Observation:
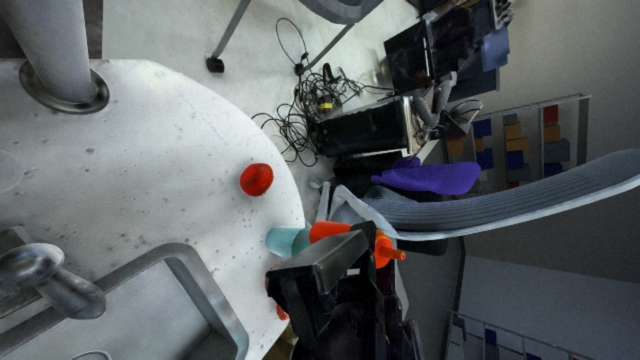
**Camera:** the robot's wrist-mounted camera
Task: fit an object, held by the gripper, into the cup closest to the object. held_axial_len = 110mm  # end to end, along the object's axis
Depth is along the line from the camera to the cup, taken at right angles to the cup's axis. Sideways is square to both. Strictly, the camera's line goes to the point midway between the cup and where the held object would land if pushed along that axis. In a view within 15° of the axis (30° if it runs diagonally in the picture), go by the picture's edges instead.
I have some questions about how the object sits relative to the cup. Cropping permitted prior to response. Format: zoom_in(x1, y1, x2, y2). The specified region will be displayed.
zoom_in(250, 140, 440, 330)
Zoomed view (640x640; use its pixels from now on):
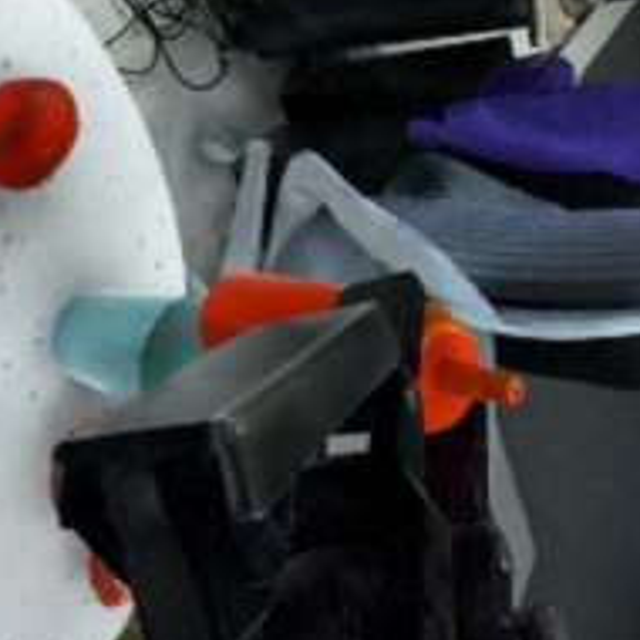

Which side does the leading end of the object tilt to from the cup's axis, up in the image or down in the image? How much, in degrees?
Up, 8°

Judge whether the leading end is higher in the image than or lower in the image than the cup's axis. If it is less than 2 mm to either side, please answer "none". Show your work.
Leading end at (239, 317), cup at (186, 359)
Gap along the axis ≈ 24.4 mm
Pushed straight in, it lands at (192, 309)
Its miss has a component of 51.1 px up in the image
Scale that way ≈ 2.72 px/mm
Offset = 51.1 / 2.72 = 18.8 mm
Final answer: Higher

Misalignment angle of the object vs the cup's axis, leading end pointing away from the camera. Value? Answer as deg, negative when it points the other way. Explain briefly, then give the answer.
If it were straight, the object would be seen about 48° from end-on
It's seen about 34° from end-on
Its rear end leans 48 - 34 = 14° toward the camera, so its leading end points away from the camera
Final answer: 14

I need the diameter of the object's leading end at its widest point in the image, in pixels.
96 px

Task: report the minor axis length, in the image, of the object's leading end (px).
78 px

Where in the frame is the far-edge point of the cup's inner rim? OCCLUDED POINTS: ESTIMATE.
(225, 367)

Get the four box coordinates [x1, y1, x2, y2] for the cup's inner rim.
[139, 299, 227, 423]

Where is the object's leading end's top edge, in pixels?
(251, 271)

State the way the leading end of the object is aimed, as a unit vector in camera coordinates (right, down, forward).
[-0.51, 0.02, 0.86]
